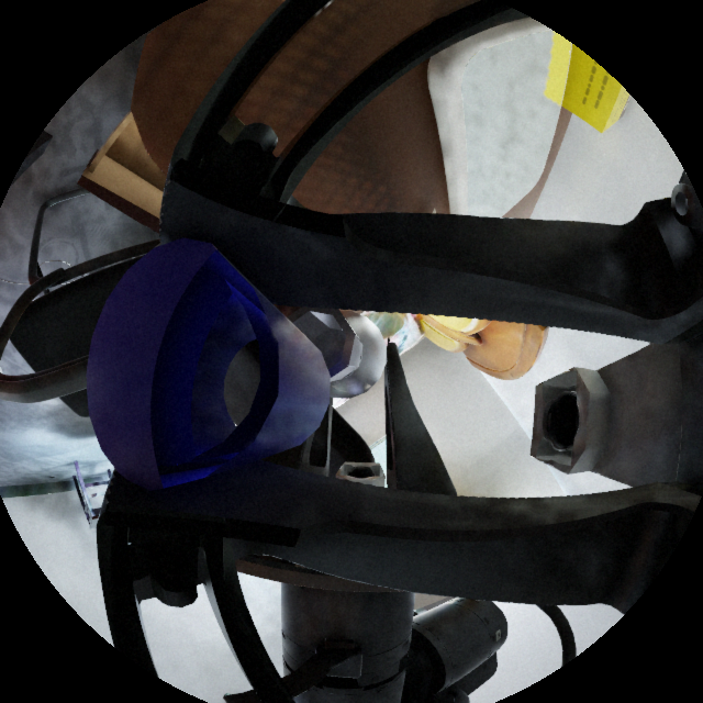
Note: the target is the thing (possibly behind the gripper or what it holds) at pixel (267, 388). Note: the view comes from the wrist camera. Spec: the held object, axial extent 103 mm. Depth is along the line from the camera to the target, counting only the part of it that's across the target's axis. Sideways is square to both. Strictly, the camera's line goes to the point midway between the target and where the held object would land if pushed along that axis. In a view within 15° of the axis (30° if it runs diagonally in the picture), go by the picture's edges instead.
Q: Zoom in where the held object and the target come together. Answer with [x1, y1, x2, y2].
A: [120, 150, 490, 520]
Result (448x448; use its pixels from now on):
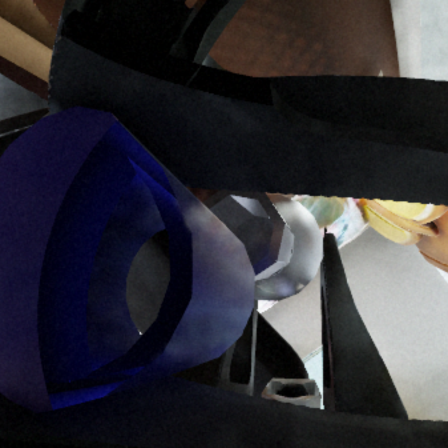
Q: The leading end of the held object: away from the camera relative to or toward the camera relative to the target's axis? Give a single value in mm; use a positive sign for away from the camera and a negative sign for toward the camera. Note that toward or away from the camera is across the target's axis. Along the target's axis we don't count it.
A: -0.4
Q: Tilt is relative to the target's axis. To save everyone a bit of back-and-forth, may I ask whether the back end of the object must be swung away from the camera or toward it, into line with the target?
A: Toward
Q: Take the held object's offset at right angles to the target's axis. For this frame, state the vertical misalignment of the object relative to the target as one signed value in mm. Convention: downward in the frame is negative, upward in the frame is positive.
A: +9.4 mm
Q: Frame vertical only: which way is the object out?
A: Toward the top
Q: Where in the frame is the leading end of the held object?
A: (235, 232)
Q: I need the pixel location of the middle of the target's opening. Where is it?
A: (179, 288)
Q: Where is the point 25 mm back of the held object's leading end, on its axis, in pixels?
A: (265, 244)
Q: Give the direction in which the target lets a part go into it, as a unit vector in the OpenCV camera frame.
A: [-0.12, -0.22, -0.97]
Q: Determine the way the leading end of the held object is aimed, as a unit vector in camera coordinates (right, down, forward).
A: [-0.12, -0.07, -0.99]
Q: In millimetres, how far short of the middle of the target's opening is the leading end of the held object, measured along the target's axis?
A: 7.2 mm
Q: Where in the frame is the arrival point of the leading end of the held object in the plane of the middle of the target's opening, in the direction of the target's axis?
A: (219, 217)
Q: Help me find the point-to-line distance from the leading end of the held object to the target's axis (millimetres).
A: 9.4
